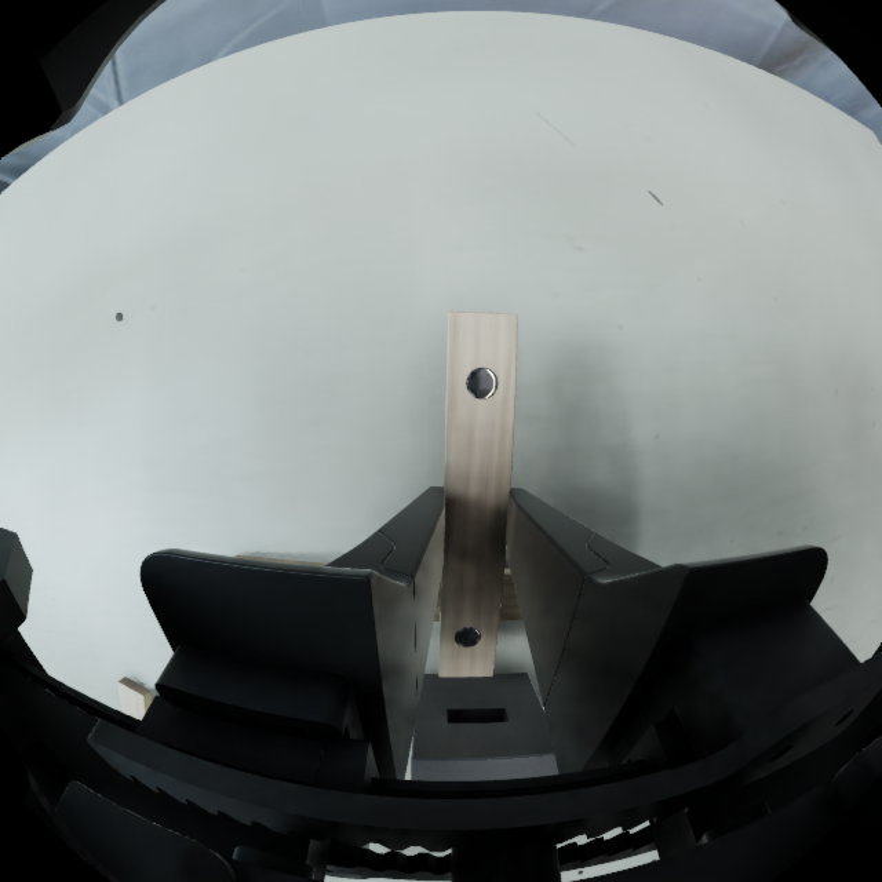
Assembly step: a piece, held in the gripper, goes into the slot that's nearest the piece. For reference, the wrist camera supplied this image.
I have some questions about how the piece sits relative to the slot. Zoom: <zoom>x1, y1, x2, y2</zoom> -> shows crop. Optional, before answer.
<zoom>310, 520, 630, 840</zoom>
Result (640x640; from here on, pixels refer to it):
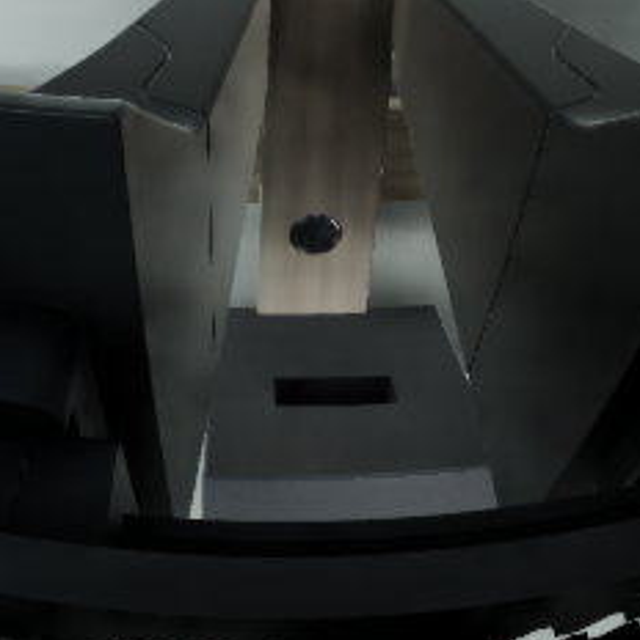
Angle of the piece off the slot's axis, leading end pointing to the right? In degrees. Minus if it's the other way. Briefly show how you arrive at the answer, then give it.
Leading end at x=311, y=302
50 mm back along its center line: x=328, y=31
If it were straight, that would be at x=323, y=10
The difference has a component of 6.6 px to the right
At about 6.92 px/mm, that's 6.6 / 6.92 = 1.0 mm
Its rear end leans asin(1.0 / 50) = 1° that way, so its leading end points to the left
=> -1
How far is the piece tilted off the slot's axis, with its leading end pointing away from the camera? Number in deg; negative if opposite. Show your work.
If it were straight, the piece would be seen about 61° from end-on
It's seen about 48° from end-on
Its rear end leans 61 - 48 = 13° nearer to the camera, so its leading end points further from the camera
=> 13
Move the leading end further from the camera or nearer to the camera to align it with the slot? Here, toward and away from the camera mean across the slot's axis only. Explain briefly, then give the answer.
Leading end at x=311, y=302, slot at x=334, y=391
Gap along the axis ≈ 12.7 mm
Pushed straight in, it lands at x=307, y=363
Its miss has a component of 26.7 px further from the camera
Scale that way ≈ 3.19 px/mm
Offset = 26.7 / 3.19 = 8.4 mm
=> Nearer
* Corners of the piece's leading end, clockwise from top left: x=257, y=289, x=362, y=288, x=366, y=314, x=257, y=315
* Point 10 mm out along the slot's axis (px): x=338, y=342
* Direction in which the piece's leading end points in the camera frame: [-0.02, 0.99, 0.17]
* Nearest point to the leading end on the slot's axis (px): x=339, y=328
